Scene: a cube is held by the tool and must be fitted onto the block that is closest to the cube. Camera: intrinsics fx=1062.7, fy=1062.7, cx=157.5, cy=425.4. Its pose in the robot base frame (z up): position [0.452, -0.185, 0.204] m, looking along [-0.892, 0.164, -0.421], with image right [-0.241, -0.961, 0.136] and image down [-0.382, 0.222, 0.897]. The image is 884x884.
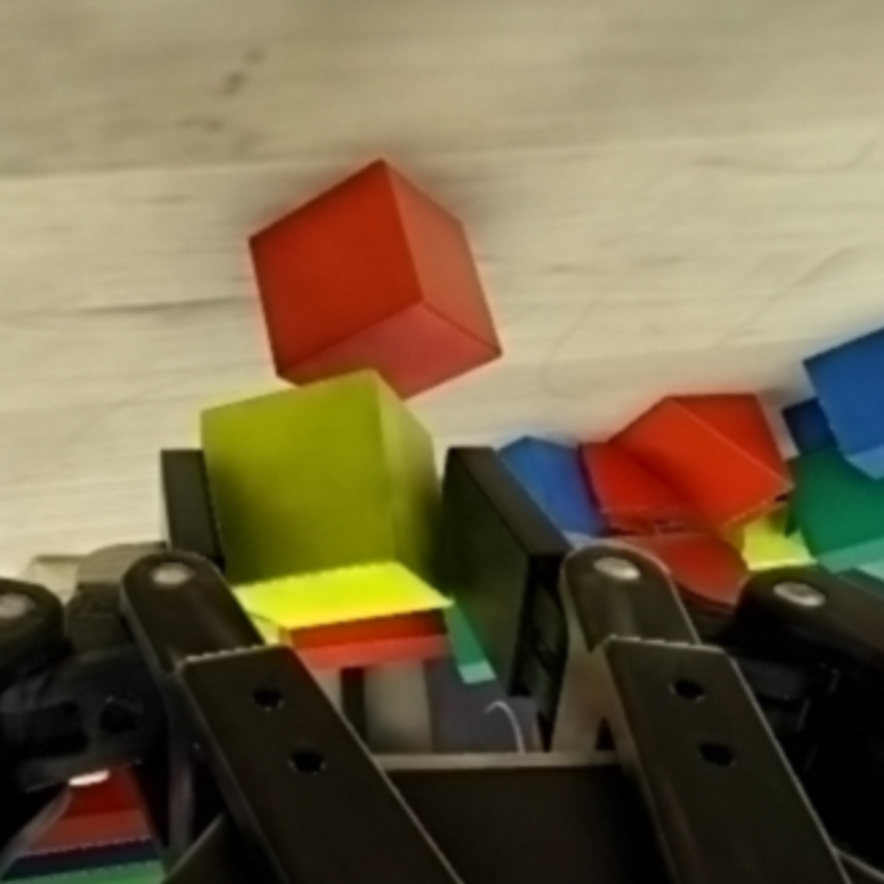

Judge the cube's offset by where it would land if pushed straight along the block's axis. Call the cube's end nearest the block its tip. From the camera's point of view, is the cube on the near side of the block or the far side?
The near side.

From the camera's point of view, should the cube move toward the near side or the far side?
Toward the far side.

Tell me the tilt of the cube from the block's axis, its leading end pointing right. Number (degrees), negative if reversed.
7

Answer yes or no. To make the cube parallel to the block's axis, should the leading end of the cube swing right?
no

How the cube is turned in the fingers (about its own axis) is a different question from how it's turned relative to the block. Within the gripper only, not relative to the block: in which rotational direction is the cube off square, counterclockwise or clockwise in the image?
Counterclockwise

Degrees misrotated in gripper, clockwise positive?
-31°

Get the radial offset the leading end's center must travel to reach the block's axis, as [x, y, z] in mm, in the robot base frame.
[-11.8, -14.1, 0.0]

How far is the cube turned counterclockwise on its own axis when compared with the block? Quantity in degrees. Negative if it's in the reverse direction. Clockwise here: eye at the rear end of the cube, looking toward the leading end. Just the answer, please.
-12

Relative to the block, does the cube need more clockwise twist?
No.

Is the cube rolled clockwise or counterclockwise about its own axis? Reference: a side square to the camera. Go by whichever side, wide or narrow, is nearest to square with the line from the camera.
counterclockwise

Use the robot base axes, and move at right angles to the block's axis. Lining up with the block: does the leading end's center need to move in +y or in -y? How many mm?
-y, 14.1 mm

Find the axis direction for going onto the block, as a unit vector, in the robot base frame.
[0.00, 0.00, -1.00]
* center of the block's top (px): (391, 367)
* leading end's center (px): (318, 422)
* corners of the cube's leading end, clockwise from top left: (197, 409), (373, 365), (432, 433), (275, 467)
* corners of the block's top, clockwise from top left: (273, 378), (424, 303), (506, 357), (365, 420)
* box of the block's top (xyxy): [273, 303, 506, 420]
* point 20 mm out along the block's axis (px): (419, 473)

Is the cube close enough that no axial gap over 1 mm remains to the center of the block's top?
no
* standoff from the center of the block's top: 12.1 mm
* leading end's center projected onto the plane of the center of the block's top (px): (304, 356)
